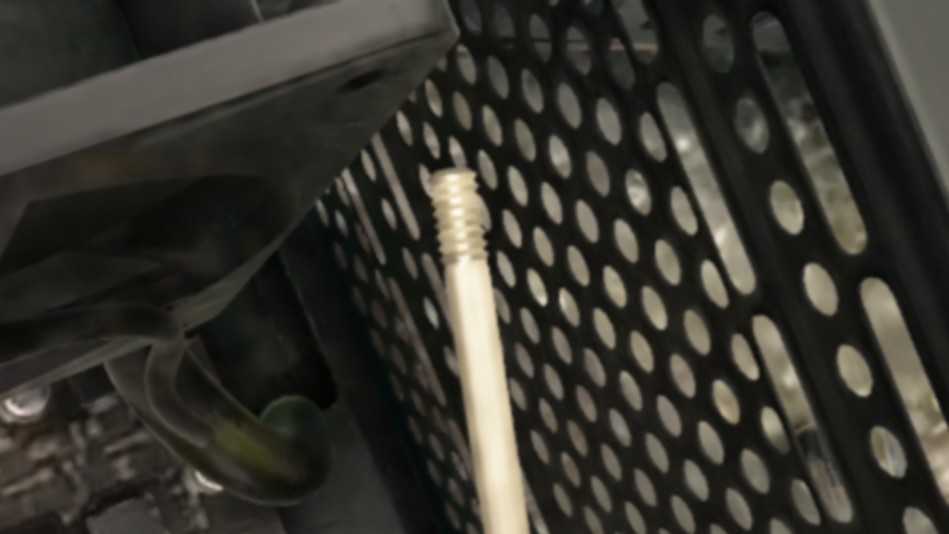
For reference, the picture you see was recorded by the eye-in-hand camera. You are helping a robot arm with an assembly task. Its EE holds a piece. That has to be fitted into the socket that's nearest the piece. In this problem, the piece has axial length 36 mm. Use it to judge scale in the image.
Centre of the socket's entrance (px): [362, 80]
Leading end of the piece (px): [450, 170]
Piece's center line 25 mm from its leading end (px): [505, 524]
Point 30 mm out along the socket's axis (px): [529, 471]
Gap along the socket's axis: 8 mm
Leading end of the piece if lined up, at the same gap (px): [409, 191]
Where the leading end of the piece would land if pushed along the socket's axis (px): [403, 58]

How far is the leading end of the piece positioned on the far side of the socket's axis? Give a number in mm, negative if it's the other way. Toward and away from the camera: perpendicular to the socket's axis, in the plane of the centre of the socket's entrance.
-1

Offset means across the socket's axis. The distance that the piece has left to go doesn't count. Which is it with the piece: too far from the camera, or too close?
Too close to the camera, 1 mm.

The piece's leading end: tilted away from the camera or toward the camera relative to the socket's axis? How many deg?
Away, 1°

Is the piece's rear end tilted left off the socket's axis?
Yes
